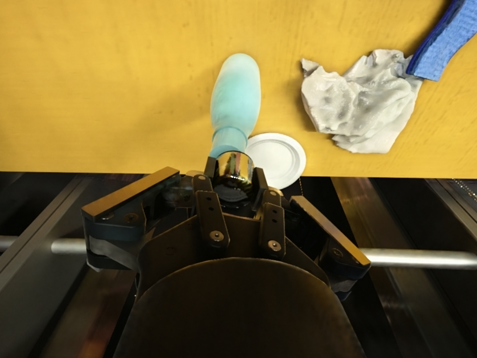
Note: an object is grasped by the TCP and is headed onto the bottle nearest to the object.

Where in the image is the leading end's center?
[234, 166]
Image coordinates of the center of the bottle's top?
[226, 160]
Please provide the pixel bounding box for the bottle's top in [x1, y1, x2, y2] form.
[208, 145, 244, 173]
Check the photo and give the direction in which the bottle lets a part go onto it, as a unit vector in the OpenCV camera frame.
[0.05, -0.67, 0.74]
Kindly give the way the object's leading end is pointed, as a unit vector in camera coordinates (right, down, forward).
[0.05, -0.66, 0.75]
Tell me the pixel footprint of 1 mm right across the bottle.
1.1
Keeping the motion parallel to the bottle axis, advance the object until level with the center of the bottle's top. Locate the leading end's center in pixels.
[234, 165]
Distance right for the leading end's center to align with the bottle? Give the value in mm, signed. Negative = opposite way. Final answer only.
-7.4
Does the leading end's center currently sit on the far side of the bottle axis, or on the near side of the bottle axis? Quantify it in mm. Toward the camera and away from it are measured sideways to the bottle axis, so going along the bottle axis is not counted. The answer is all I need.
far side, 4.1 mm
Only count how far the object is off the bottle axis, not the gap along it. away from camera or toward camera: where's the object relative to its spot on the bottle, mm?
away from camera, 4.1 mm
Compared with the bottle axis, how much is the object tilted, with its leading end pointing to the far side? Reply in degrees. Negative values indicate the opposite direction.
0.2
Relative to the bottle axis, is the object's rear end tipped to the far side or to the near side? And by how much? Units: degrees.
near side, 0.2°
